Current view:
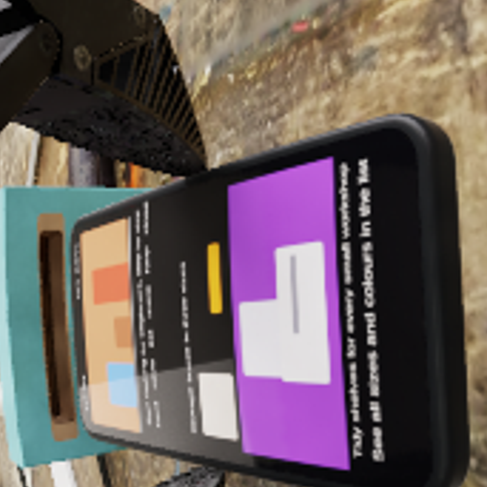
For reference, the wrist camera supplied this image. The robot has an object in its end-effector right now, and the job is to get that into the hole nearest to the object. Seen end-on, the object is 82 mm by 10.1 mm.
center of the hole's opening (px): (55, 327)
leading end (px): (82, 328)
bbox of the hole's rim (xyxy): [39, 229, 73, 423]
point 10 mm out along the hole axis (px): (61, 327)
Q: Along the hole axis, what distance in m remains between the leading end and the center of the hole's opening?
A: Can't tell exactly at this size: about 0.0310 to 0.0630 m. A closer look would help.
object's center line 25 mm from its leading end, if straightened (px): (105, 328)
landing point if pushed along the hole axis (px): (55, 328)
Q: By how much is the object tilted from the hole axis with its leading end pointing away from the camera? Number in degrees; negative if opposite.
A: -5
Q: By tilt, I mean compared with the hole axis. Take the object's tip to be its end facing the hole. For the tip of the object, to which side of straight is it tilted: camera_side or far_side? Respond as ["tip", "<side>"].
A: ["tip", "camera_side"]
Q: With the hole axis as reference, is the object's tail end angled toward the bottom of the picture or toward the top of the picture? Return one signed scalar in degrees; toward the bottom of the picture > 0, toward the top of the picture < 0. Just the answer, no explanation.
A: -1
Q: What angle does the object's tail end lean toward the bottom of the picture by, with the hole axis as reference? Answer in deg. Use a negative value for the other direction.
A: -1
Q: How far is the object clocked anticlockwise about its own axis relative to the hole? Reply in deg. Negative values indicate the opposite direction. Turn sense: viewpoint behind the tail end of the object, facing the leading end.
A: -1
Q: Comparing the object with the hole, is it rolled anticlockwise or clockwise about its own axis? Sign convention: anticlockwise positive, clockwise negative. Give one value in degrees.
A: -1
